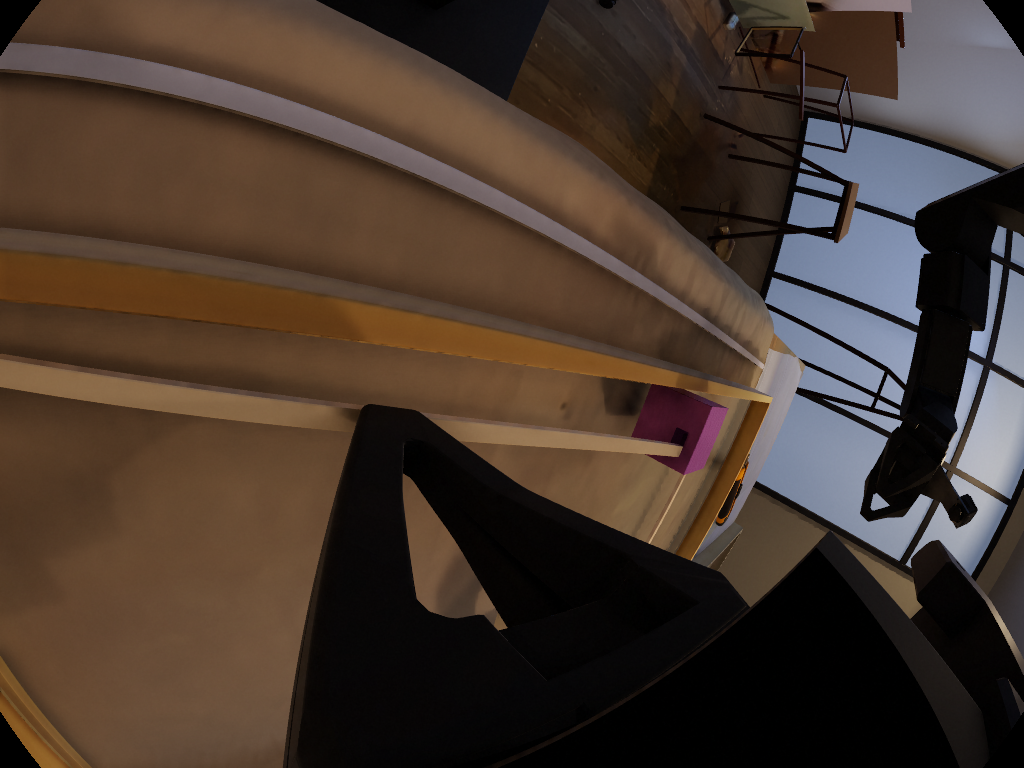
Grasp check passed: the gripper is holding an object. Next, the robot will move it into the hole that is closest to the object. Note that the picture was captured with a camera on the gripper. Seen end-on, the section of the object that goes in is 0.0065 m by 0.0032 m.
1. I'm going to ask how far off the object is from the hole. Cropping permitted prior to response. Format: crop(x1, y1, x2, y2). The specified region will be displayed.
crop(630, 400, 730, 500)
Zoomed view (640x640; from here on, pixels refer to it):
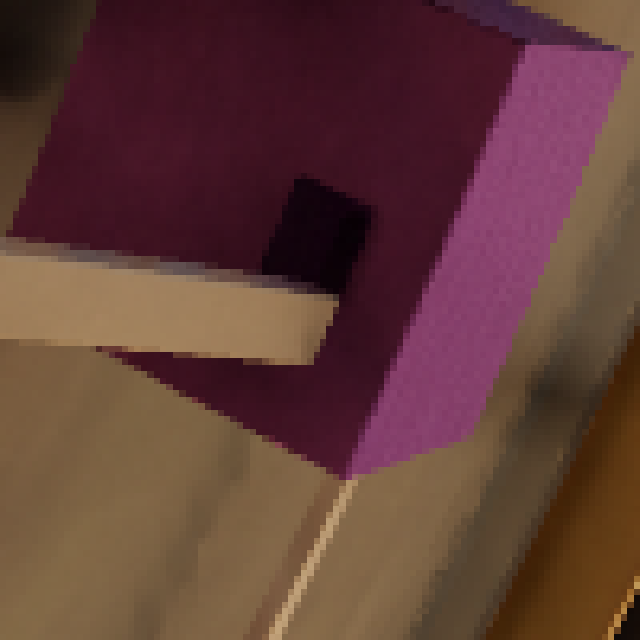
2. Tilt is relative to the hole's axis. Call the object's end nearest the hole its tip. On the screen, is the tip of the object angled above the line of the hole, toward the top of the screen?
No
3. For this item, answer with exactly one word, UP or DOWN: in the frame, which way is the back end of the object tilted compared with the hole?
UP
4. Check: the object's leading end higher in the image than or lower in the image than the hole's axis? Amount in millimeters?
5.5 mm lower
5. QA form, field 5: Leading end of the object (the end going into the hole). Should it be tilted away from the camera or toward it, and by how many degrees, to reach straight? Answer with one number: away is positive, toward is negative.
4°
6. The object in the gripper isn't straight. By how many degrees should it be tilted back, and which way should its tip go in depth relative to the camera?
4°, tip away from the camera
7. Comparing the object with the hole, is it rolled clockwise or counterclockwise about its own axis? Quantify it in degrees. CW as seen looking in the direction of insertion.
1 degree counterclockwise
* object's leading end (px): (309, 323)
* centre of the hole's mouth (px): (312, 252)
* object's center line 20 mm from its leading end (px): (190, 319)
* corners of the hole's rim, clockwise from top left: (298, 171), (377, 209), (325, 334), (247, 294)
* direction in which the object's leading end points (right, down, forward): [0.75, 0.15, 0.65]
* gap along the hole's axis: 4.2 mm
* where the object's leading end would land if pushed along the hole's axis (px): (328, 320)
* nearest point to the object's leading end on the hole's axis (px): (293, 254)
